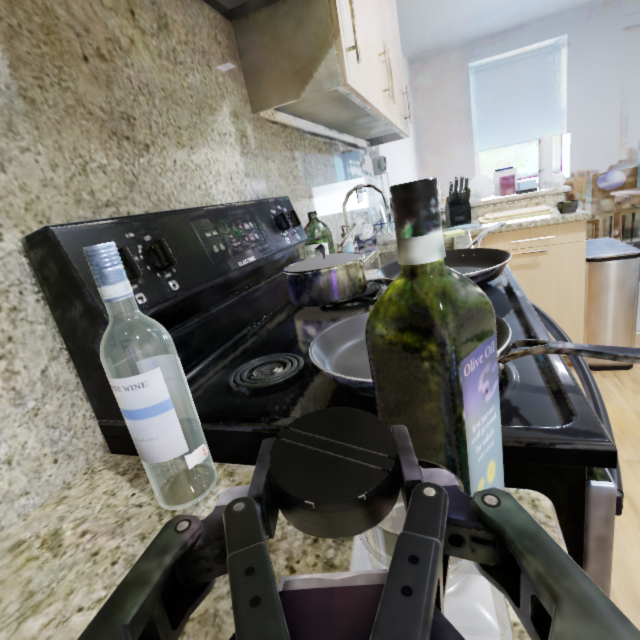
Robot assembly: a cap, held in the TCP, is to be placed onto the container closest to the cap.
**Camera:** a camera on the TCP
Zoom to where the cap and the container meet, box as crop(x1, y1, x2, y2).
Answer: crop(190, 280, 550, 640)
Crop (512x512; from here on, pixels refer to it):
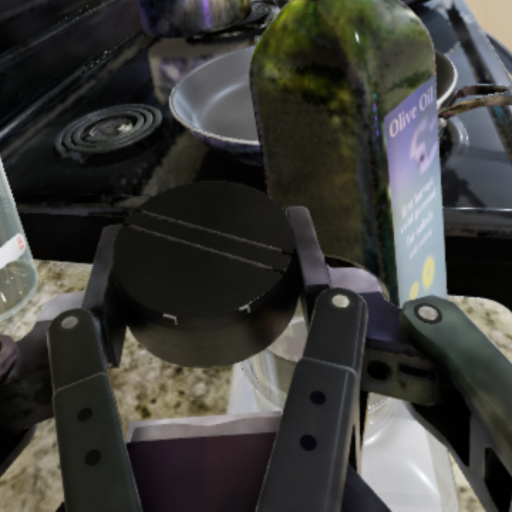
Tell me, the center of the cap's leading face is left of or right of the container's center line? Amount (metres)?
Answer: 0.0327 m left
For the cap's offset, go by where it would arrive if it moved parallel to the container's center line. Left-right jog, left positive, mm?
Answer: -32.7 mm
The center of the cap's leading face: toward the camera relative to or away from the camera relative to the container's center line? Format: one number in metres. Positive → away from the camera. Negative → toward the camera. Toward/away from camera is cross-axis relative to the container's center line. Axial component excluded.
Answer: -0.0096
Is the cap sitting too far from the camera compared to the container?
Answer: No
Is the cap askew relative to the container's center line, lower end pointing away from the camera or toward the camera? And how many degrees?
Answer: 7° away
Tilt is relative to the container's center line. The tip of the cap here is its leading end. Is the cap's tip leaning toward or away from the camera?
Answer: It's leaning away from the camera.
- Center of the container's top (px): [313, 303]
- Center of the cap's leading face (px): [209, 285]
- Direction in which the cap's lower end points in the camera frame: [0.14, 0.90, 0.41]
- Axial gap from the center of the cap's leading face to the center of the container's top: 0.0221 m
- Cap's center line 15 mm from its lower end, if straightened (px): [200, 246]
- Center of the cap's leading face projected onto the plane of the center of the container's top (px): [221, 339]
